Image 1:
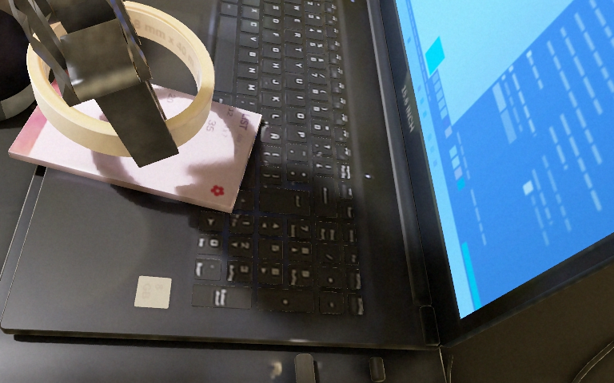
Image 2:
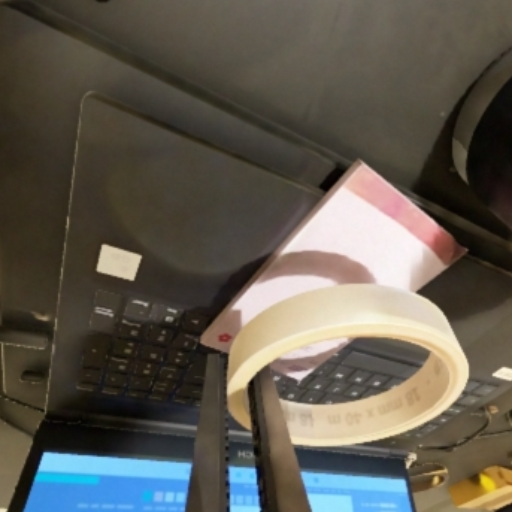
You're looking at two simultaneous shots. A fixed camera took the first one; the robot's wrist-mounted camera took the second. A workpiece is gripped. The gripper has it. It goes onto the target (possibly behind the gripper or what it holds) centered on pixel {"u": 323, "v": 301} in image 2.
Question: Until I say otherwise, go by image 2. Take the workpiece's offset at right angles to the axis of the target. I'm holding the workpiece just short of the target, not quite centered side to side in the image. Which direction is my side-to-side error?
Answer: Leftward.
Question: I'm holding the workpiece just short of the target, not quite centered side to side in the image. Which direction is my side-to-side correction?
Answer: Rightward.
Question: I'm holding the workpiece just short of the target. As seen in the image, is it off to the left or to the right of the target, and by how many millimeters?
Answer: To the left, 1.9 mm
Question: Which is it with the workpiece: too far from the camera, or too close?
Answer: Too close to the camera, 12.5 mm.
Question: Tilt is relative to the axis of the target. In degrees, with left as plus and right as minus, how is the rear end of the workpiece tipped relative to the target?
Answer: +5°
